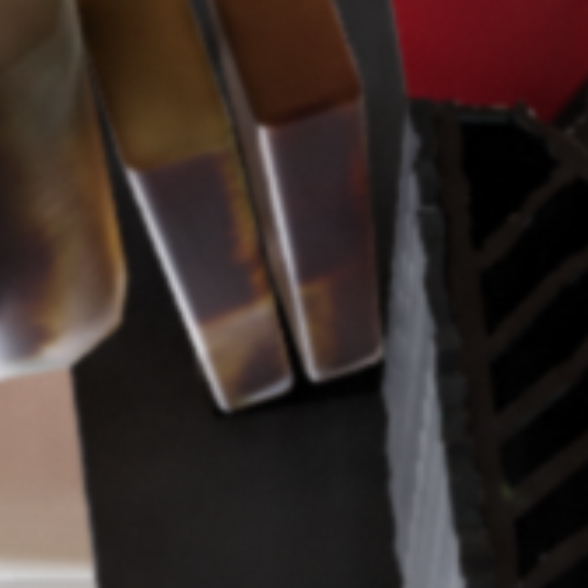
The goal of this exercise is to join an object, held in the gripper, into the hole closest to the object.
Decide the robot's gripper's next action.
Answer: Roll the object 10 degrees clockwise, as seen from its rear end. Then guide it straight in.
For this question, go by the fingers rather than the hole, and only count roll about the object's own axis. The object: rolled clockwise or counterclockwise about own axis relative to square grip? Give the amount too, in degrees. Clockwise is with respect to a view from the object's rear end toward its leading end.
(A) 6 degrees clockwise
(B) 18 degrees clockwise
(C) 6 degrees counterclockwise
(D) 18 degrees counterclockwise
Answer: D
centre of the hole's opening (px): (286, 328)
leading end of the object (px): (281, 324)
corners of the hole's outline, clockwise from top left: (184, 268), (367, 240), (390, 390), (204, 419)
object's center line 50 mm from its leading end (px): (224, 62)
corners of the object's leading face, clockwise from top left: (178, 286), (340, 233), (385, 362), (222, 417)
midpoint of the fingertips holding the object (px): (174, 257)
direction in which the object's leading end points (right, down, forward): [0.01, 0.25, 0.97]
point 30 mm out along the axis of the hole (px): (249, 191)
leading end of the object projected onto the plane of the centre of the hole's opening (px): (283, 330)
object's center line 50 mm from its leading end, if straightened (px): (205, 50)
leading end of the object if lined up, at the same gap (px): (284, 322)
